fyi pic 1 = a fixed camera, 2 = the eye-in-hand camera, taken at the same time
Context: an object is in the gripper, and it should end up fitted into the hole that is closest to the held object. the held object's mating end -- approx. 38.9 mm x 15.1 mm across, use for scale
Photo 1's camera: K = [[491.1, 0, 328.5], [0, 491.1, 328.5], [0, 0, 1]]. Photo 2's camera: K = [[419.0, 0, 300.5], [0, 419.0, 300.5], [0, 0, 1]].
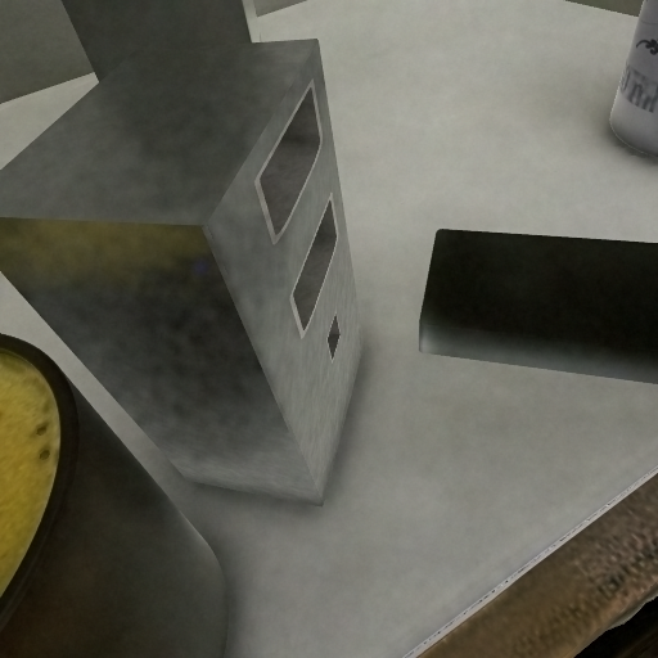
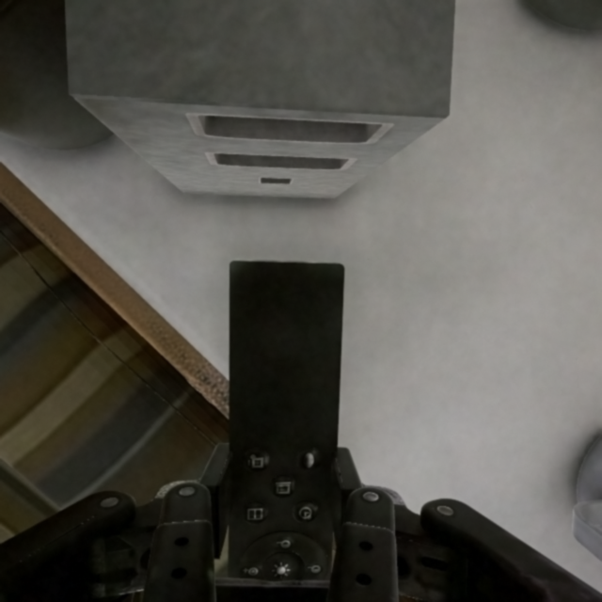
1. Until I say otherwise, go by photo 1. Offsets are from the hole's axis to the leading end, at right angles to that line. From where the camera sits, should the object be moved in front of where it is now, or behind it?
in front
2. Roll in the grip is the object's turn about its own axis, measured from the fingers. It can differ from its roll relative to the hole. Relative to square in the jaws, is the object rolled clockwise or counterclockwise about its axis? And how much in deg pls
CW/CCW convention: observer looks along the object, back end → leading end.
5° clockwise
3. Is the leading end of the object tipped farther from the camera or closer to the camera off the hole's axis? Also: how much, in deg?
1° closer
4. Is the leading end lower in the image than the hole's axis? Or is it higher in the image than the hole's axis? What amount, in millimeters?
5 mm lower
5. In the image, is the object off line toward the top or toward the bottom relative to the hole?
Toward the bottom
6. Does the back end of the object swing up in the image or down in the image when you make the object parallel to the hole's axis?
up
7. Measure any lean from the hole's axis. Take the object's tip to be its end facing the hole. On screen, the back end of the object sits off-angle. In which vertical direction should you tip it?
Up
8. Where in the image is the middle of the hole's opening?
(318, 264)
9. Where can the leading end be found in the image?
(427, 289)
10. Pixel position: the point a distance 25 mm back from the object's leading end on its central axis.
(515, 298)
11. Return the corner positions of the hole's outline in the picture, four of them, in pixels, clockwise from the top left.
(330, 198), (337, 241), (304, 335), (292, 294)
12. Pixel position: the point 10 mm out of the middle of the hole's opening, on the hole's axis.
(351, 266)
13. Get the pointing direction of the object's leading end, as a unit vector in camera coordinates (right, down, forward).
[-0.96, -0.13, 0.24]
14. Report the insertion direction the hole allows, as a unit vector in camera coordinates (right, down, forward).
[-0.96, -0.09, 0.26]
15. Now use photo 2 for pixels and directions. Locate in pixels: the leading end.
(286, 261)
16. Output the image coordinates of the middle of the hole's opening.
(280, 162)
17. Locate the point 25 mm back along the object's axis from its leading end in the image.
(284, 330)
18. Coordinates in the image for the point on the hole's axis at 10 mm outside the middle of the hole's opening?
(280, 194)
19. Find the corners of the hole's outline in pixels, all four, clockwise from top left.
(213, 153), (349, 159), (338, 170), (218, 165)
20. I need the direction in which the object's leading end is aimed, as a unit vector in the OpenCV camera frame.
[0.03, -0.99, -0.14]
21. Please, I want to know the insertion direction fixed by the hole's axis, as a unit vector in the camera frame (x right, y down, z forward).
[0.02, -0.99, -0.11]
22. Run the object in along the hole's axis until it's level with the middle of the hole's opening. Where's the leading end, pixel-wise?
(287, 169)
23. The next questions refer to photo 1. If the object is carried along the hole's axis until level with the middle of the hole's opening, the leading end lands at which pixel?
(325, 282)
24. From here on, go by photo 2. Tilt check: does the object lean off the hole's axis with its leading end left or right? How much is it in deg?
1° right
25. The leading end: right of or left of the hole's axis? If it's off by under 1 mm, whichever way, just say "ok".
right
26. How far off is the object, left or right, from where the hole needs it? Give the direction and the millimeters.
2 mm right
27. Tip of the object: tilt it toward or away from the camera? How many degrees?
Away, 2°
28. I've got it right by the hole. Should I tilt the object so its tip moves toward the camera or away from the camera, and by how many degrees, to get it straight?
Tip away from the camera, 2°
